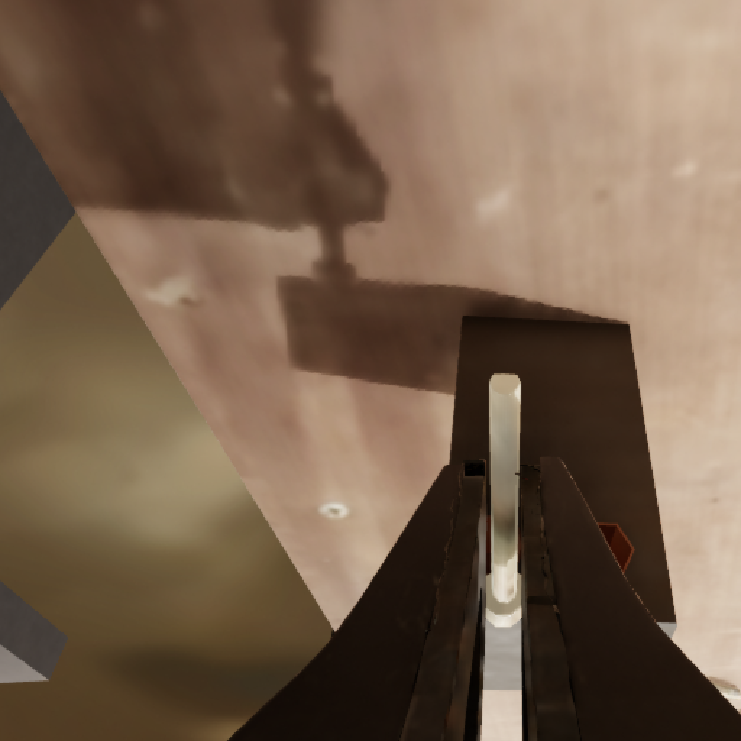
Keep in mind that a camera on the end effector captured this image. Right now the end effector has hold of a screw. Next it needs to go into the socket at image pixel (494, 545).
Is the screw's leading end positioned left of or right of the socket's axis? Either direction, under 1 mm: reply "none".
Right
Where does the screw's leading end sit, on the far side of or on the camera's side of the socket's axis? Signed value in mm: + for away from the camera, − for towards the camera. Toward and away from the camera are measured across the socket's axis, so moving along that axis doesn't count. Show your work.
Leading end at (503, 603), socket at (494, 545)
Gap along the axis ≈ 0.9 mm
Pushed straight in, it lands at (503, 606)
Its miss has a component of 59.2 px towards the camera
Scale that way ≈ 7.13 px/mm
Offset = 59.2 / 7.13 = 8.3 mm
Final answer: -8.3
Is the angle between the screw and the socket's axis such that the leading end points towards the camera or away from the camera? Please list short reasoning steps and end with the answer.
Leading end at (503, 603)
30 mm back along its center line: (505, 461)
If it were straight, that would be at (522, 489)
The difference has a component of 26.1 px away from the camera
At about 7.94 px/mm, that's 26.1 / 7.94 = 3.3 mm
Its back end leans asin(3.3 / 30) = 6° that way, so its leading end points towards the camera
Final answer: Towards
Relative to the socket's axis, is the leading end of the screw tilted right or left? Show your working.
Leading end at (503, 603)
30 mm back along its center line: (505, 461)
If it were straight, that would be at (522, 489)
The difference has a component of 20.9 px left
At about 8.58 px/mm, that's 20.9 / 8.58 = 2.4 mm
Its back end leans asin(2.4 / 30) = 5° that way, so its leading end points right
Final answer: Right
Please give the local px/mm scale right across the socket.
6.7
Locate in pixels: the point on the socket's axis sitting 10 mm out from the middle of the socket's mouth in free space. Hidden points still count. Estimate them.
(498, 510)
